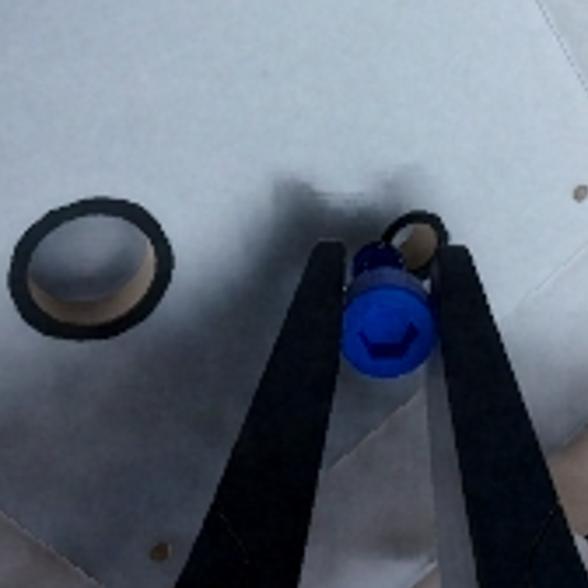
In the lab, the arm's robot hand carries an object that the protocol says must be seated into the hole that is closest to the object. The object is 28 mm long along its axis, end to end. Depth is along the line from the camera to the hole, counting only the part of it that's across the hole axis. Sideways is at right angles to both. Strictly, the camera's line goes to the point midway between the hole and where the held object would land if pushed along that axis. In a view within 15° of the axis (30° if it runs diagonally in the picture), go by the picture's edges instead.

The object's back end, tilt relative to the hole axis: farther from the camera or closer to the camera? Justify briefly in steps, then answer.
Leading end at (377, 265)
20 mm back along its center line: (383, 309)
If it were straight, that would be at (430, 325)
The difference has a component of 38.3 px closer to the camera
At about 5.75 px/mm, that's 38.3 / 5.75 = 6.7 mm
Its back end leans asin(6.7 / 20) = 20° that way, so its leading end points farther from the camera
Answer: closer

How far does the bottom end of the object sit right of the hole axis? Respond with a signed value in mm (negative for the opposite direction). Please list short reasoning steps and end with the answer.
Leading end at (377, 265), hole at (414, 248)
Gap along the axis ≈ 2.6 mm
Pushed straight in, it lands at (371, 258)
Its miss has a component of 38.4 px left
Scale that way ≈ 6.27 px/mm
Offset = 38.4 / 6.27 = 6.1 mm
Answer: -6.1

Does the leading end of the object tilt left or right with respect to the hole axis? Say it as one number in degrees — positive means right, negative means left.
9

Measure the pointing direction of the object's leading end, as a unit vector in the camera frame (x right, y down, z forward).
[-0.11, -0.18, 0.98]

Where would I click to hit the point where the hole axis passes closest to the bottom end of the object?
(420, 254)
